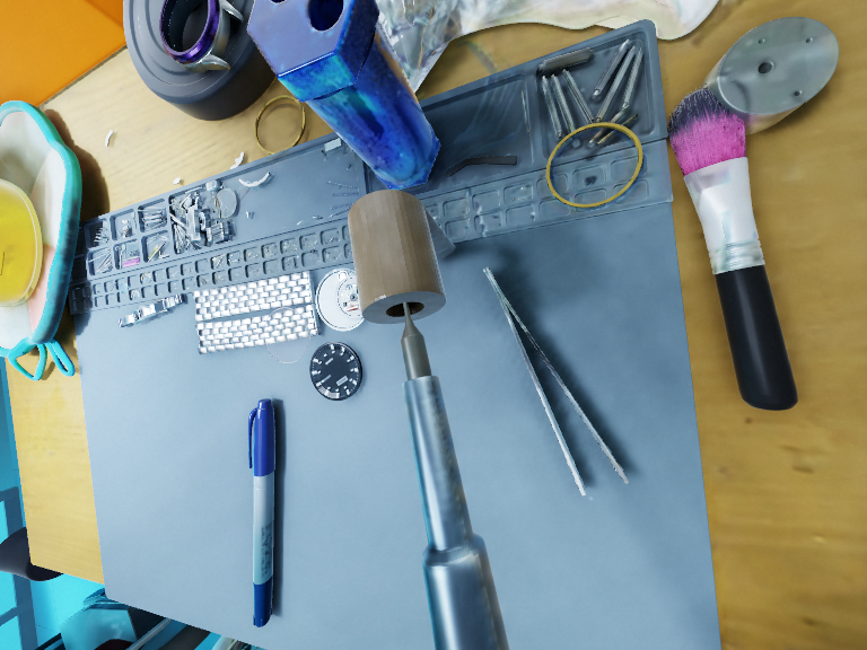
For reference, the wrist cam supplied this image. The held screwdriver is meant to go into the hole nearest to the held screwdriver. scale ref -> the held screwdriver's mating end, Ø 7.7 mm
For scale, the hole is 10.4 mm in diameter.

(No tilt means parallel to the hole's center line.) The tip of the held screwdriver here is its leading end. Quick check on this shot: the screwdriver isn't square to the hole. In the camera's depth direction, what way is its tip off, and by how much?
Away from the camera, 5°

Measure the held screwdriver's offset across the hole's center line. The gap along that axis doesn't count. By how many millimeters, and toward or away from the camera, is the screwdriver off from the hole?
10 mm toward the camera.

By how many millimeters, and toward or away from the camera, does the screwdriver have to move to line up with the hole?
10 mm away from the camera.

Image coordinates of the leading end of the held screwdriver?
(405, 302)

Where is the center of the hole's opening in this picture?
(405, 309)

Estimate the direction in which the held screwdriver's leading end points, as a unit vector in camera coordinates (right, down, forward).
[-0.21, -0.91, 0.36]

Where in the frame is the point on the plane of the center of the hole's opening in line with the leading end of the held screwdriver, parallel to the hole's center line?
(403, 295)
